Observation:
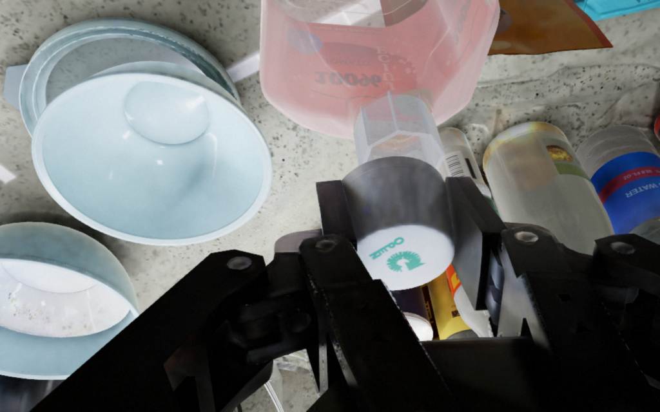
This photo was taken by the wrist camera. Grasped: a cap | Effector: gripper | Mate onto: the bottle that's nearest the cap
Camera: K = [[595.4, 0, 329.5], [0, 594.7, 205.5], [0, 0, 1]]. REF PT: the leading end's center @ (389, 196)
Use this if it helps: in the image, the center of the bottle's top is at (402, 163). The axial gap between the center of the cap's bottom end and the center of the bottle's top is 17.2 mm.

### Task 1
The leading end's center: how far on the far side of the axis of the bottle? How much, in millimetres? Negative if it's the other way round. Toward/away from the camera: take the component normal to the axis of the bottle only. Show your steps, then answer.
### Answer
Leading end at (389, 196), bottle at (402, 163)
Gap along the axis ≈ 17.2 mm
Pushed straight on, it lands at (381, 157)
Its miss has a component of 9.7 px closer to the camera
Scale that way ≈ 2.31 px/mm
Offset = 9.7 / 2.31 = 4.2 mm
Answer: -4.2
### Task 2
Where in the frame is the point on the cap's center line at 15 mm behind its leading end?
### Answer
(396, 235)
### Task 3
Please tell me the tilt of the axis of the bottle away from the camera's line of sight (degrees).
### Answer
44
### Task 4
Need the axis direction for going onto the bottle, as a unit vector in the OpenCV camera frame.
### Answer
[-0.08, -0.72, 0.69]
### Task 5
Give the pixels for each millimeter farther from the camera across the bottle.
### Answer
2.3
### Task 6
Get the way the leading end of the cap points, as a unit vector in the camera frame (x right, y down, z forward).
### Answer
[-0.06, -0.73, 0.68]
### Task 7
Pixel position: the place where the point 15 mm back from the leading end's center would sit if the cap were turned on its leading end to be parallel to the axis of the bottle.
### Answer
(397, 235)
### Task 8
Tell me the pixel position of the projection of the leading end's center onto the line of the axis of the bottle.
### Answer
(411, 202)
